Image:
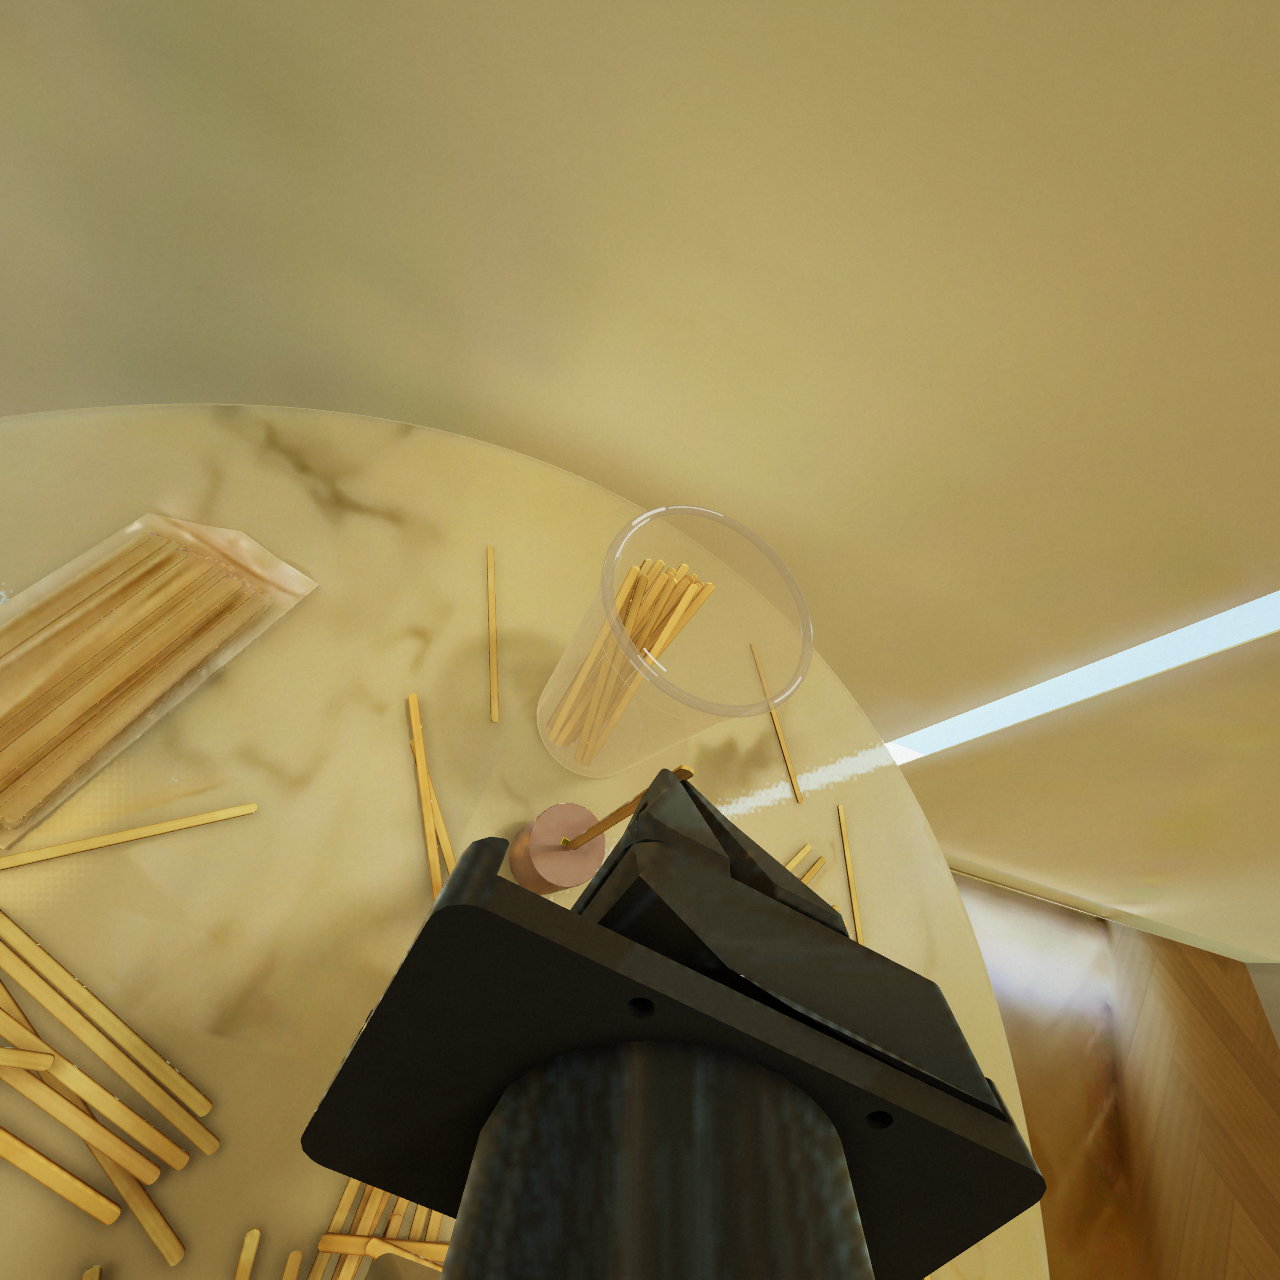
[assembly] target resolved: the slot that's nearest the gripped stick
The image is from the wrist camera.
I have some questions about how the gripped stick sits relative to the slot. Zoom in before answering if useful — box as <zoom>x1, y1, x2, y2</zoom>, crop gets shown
<zoom>520, 800, 620, 900</zoom>
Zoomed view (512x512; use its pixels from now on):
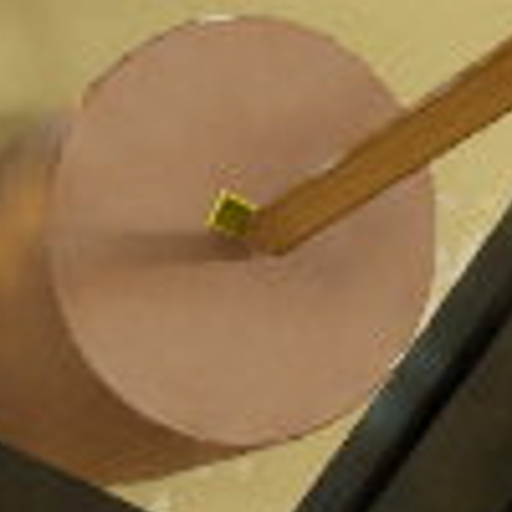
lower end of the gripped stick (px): (254, 242)
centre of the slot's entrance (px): (248, 223)
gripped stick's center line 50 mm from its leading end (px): (421, 133)
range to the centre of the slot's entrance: 29.5 cm
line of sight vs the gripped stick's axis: 18.7 degrees
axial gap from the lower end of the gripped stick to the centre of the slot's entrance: 0 mm
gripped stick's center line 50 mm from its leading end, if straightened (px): (436, 154)
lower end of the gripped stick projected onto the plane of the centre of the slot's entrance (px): (253, 242)

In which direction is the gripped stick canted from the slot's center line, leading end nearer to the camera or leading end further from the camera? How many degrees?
further, 0.6 degrees

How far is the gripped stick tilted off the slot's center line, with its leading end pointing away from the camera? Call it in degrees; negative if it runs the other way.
0.6

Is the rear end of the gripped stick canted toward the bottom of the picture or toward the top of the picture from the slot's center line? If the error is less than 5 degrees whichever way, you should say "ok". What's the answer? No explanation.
ok

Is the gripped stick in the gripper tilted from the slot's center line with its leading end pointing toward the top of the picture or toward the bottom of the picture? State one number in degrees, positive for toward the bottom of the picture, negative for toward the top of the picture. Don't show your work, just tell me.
2.4
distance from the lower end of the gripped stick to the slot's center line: 2 mm
